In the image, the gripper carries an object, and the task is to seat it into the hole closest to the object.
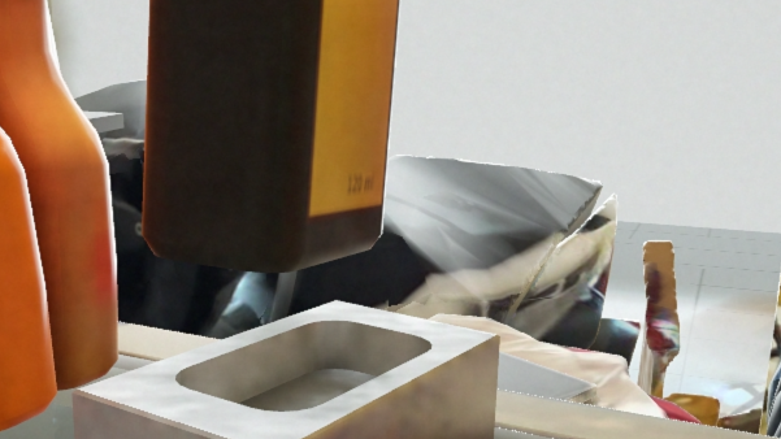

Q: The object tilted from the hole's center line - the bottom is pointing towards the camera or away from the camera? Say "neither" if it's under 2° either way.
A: Towards

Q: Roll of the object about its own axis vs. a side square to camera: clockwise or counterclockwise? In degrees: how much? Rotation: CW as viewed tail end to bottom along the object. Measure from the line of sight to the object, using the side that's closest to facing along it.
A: Clockwise, 28°

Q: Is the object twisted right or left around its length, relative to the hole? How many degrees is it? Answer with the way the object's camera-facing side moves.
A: Right, 13°

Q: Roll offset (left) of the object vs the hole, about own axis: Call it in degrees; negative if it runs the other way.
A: -13

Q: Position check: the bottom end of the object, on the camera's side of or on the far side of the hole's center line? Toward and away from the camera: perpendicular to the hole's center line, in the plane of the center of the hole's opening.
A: Far side

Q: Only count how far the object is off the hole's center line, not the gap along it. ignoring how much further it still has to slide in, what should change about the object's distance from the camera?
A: make it closer

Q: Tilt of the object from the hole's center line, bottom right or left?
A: Left
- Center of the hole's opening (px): x=312, y=359
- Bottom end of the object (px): x=272, y=250
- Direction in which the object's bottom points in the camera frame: [-0.09, 0.98, 0.17]
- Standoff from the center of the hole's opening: 24.1 mm
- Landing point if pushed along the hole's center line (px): x=272, y=352
